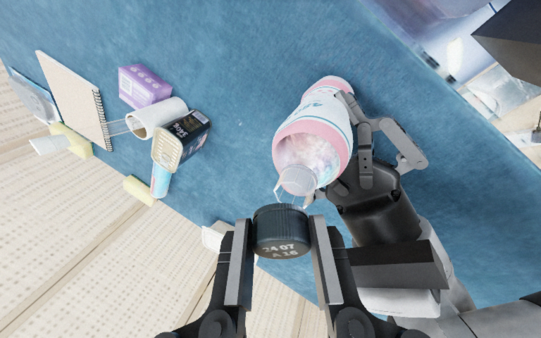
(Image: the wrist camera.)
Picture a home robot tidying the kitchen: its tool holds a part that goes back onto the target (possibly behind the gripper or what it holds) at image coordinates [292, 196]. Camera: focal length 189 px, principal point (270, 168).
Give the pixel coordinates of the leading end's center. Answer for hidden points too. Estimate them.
(280, 217)
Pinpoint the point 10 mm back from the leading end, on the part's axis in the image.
(280, 234)
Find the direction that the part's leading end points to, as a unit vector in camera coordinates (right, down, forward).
[0.00, -0.74, 0.67]
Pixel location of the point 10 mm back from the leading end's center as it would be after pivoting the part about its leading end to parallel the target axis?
(274, 231)
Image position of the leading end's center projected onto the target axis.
(283, 219)
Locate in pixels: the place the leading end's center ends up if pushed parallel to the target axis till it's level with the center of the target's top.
(289, 194)
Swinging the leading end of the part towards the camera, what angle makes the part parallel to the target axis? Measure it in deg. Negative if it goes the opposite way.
-6
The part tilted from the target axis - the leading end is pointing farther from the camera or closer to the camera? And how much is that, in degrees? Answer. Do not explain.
6 deg closer
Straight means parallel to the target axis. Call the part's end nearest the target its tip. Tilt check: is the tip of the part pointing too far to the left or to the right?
left
